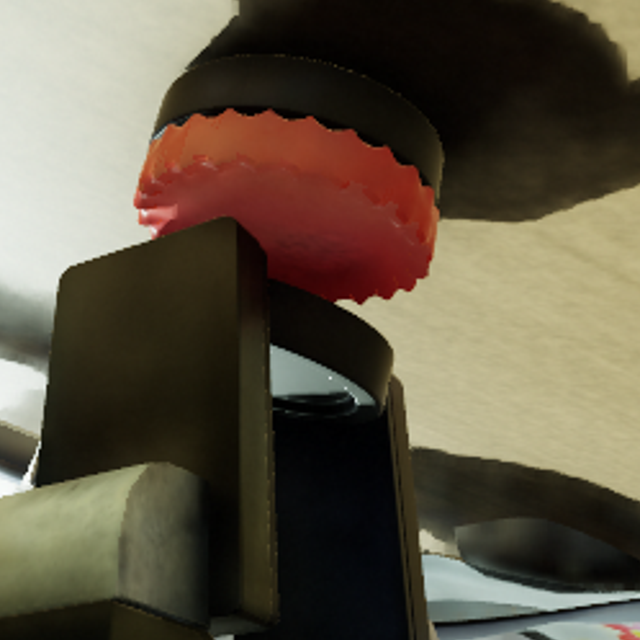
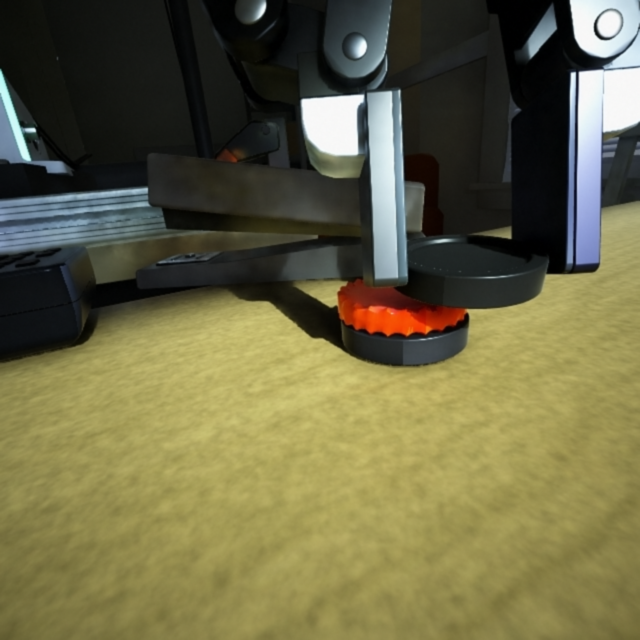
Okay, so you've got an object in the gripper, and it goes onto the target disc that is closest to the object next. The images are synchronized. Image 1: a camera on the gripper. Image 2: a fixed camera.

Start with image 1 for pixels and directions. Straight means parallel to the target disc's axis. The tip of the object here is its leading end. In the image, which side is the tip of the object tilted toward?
Right
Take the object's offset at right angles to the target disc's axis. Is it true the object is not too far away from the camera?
No
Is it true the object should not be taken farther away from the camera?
Yes
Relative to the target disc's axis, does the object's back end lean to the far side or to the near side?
far side
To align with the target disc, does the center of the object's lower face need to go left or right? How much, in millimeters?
0 mm
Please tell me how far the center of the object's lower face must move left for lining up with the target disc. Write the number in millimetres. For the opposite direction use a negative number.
0
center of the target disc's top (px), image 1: x=278, y=243
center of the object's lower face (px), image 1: x=259, y=320
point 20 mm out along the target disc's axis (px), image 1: x=235, y=430
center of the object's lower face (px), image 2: x=461, y=280
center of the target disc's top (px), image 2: x=400, y=287
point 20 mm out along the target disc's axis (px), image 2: x=399, y=205
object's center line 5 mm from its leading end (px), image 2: x=463, y=258
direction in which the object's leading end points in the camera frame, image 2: [0.07, 0.89, 0.44]
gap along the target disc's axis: 3 mm
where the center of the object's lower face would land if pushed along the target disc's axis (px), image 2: x=460, y=294
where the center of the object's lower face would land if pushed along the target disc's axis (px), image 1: x=265, y=294
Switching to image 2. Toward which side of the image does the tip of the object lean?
Left
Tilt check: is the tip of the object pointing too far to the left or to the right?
left
